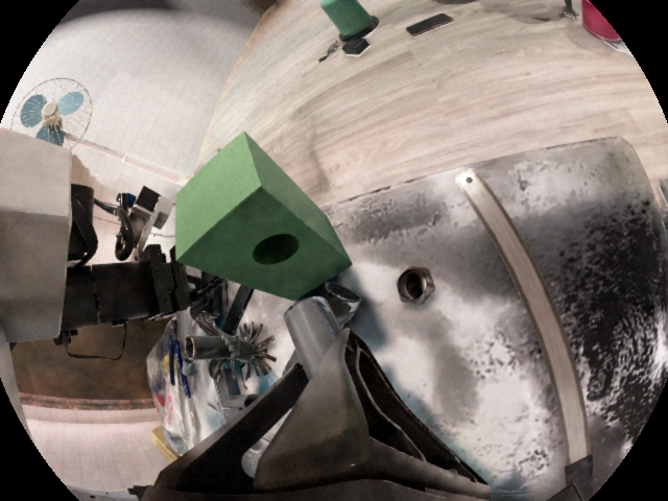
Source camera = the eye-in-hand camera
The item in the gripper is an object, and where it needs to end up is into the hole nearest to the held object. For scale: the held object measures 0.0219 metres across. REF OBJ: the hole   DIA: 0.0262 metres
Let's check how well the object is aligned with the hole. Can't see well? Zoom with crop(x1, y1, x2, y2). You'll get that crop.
crop(130, 200, 350, 420)
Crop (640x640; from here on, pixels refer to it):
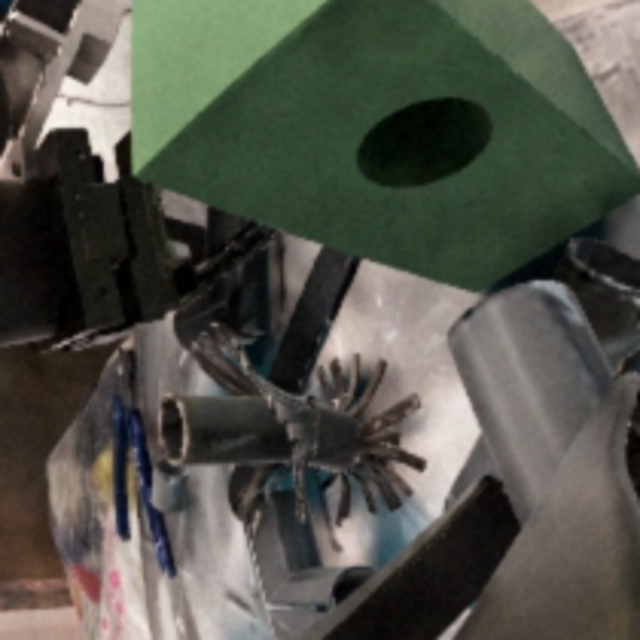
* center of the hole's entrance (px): [425, 145]
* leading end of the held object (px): [509, 316]
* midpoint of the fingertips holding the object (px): [576, 455]
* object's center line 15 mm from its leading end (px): [544, 396]
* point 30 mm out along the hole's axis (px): [478, 289]

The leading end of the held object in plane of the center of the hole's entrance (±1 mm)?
no
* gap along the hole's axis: 36.1 mm
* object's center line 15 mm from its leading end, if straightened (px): [544, 400]
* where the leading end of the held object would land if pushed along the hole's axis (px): [442, 142]

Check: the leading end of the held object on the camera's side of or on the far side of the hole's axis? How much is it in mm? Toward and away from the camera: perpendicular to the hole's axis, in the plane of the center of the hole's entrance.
far side, 0.7 mm

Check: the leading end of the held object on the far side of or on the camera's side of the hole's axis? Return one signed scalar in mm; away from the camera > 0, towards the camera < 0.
0.7

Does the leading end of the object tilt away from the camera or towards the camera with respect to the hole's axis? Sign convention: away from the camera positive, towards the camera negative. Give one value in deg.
7

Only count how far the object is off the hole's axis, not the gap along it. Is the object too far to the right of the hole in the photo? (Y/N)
Y

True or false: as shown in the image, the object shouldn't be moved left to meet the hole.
False
